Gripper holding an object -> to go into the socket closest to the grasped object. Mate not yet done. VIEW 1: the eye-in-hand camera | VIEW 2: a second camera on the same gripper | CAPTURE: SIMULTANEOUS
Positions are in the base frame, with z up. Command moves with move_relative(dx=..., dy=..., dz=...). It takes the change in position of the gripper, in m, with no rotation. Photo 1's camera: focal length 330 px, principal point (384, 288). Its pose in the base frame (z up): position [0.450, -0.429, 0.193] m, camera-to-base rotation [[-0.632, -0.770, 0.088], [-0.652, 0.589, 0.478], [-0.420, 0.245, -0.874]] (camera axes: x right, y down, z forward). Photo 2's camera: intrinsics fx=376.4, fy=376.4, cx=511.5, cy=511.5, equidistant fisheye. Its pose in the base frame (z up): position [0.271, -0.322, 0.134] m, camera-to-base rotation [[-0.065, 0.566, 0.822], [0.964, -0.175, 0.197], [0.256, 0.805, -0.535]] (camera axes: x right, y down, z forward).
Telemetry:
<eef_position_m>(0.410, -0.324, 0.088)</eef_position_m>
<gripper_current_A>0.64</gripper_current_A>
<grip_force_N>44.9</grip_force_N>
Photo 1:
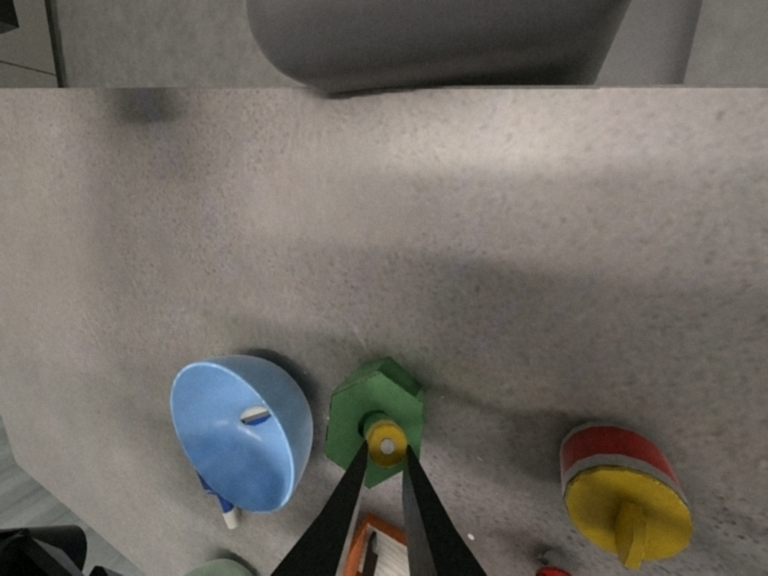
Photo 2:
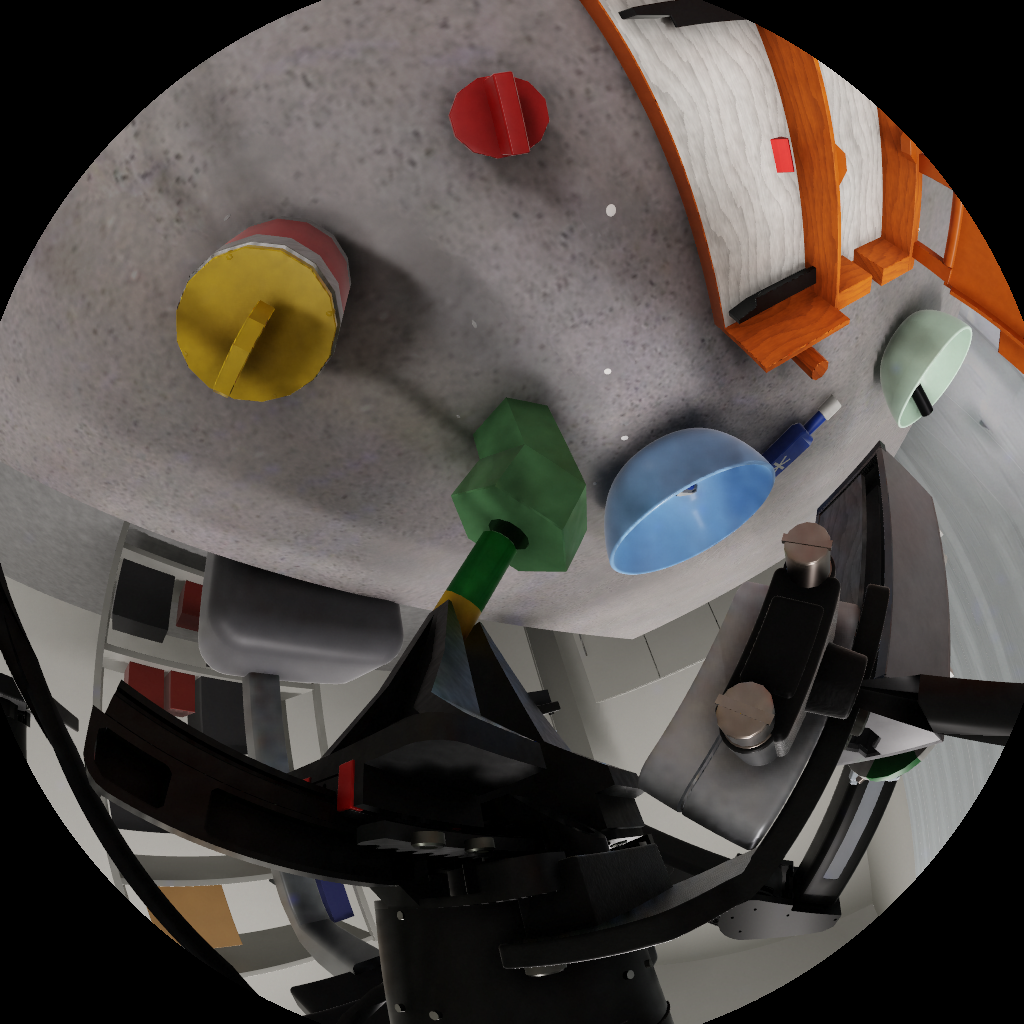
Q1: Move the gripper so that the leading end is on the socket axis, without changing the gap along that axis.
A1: move_relative(dx=0.001, dy=0.001, dz=0.001)
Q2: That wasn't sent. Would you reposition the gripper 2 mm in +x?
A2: move_relative(dx=0.002, dy=0.000, dz=0.000)
